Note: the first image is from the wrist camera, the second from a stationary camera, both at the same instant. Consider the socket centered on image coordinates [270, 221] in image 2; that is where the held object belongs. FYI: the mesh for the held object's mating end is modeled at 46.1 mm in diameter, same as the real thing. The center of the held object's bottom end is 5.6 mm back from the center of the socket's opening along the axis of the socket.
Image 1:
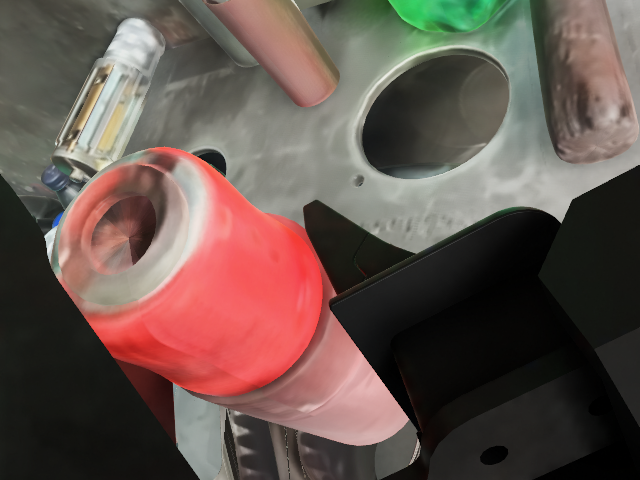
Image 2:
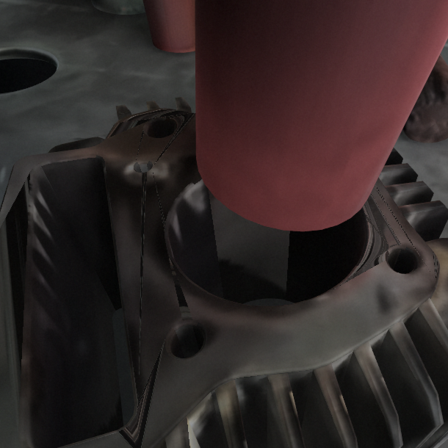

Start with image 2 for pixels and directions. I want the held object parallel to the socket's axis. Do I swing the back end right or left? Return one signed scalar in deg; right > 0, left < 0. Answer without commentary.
-8
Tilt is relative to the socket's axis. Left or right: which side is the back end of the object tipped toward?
Right
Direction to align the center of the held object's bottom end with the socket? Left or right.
Left
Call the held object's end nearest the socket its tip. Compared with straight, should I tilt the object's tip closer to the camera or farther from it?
Closer to the camera.
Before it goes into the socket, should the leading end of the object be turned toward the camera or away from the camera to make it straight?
toward
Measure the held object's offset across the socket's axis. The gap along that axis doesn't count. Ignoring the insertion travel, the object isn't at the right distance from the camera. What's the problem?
It's too far from the camera.
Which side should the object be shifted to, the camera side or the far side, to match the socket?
The camera side, 16.5 mm.
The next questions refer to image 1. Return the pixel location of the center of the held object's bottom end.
x=360, y=380
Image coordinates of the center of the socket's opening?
x=355, y=429
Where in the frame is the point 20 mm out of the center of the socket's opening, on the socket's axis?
x=329, y=417
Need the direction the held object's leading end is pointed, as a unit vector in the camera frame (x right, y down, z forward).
[0.35, 0.39, 0.85]
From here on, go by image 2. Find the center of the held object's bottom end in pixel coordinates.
x=287, y=161
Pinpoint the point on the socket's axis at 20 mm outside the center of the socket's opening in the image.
x=270, y=155
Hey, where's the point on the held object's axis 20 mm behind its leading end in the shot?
x=303, y=96
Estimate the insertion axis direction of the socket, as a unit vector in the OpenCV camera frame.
[-0.10, 0.66, 0.74]
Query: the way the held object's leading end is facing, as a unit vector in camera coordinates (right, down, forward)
[-0.24, 0.60, 0.77]
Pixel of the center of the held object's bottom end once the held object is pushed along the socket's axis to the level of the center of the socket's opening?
x=287, y=177
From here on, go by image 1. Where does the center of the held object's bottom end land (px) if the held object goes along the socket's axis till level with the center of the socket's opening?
x=366, y=383
